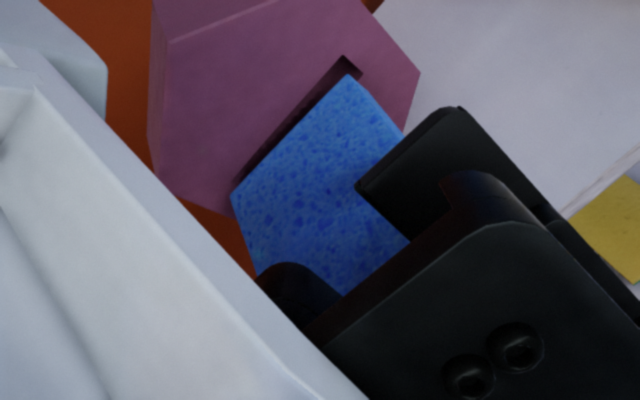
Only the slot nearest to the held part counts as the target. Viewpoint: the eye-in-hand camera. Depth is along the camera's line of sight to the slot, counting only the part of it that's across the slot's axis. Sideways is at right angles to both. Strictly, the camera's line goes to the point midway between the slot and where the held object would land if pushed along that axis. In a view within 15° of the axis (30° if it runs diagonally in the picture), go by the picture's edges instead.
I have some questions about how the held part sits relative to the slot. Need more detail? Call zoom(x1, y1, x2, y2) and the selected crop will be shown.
zoom(140, 20, 520, 400)
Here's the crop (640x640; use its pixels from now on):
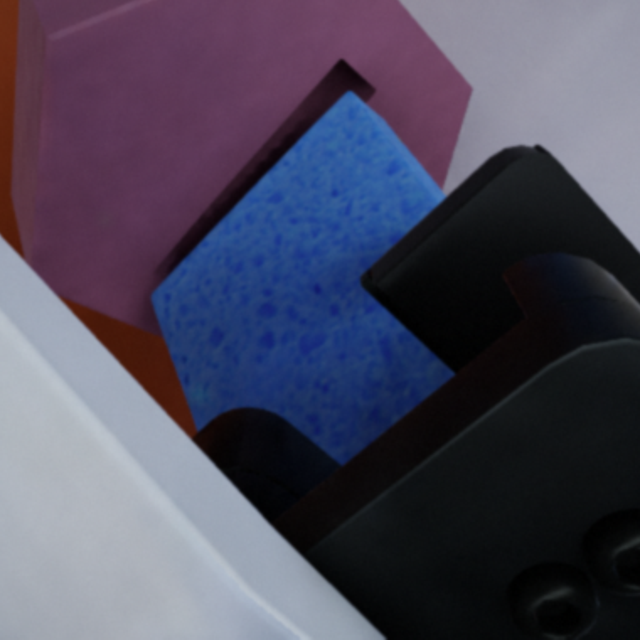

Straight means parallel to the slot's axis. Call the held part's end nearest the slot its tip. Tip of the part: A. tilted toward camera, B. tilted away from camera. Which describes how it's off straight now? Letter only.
A

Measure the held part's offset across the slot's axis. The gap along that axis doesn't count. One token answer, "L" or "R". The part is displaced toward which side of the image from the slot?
L

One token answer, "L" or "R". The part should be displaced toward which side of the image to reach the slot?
R

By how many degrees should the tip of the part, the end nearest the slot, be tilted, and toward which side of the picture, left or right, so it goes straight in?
2.8° to the left

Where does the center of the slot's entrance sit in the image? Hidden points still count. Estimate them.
(260, 183)

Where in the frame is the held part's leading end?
(258, 208)

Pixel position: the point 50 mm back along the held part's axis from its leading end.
(331, 349)

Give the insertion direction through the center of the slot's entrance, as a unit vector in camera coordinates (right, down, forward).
[-0.38, -0.64, 0.66]

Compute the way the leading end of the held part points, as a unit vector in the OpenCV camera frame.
[-0.36, -0.69, 0.63]

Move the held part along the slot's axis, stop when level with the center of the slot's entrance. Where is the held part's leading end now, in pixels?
(246, 189)

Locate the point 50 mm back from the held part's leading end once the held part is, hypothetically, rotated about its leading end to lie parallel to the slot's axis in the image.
(338, 339)
